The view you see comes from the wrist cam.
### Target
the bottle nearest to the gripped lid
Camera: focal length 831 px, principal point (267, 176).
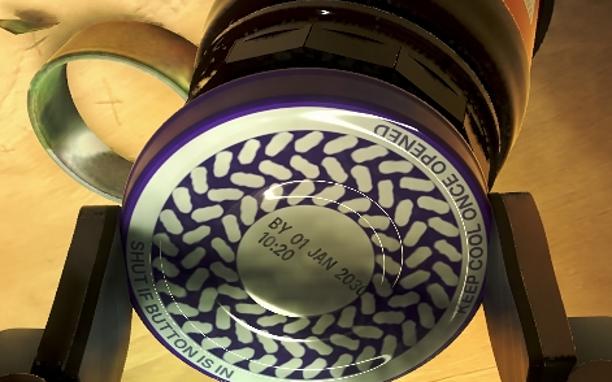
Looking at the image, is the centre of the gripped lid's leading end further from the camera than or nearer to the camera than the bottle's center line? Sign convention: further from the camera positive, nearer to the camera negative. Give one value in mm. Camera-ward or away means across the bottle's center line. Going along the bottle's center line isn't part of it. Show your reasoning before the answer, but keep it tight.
Leading end at (304, 234), bottle at (324, 178)
Gap along the axis ≈ 13.3 mm
Pushed straight on, it lands at (321, 184)
Its miss has a component of 6.5 px further from the camera
Scale that way ≈ 3.62 px/mm
Offset = 6.5 / 3.62 = 1.8 mm
Answer: 1.8
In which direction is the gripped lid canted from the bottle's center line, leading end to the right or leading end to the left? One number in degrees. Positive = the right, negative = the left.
-12
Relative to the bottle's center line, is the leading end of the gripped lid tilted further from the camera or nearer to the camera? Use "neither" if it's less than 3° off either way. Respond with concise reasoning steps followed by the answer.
If it were straight, the gripped lid would be seen about 50° from end-on
It's seen about 36° from end-on
Its back end leans 50 - 36 = 14° nearer to the camera, so its leading end points further from the camera
Answer: Further
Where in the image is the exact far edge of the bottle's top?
(293, 270)
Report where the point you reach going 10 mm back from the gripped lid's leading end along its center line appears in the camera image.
(305, 268)
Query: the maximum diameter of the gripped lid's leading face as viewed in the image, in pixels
369 px
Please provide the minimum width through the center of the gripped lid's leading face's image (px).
299 px
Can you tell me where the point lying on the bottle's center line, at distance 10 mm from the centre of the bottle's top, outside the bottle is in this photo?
(311, 215)
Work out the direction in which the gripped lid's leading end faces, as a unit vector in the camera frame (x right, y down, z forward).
[0.02, -0.53, 0.85]
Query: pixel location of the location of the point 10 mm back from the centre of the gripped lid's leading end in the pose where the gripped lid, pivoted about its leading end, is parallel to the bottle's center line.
(290, 275)
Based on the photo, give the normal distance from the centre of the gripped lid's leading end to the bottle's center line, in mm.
1.8 mm
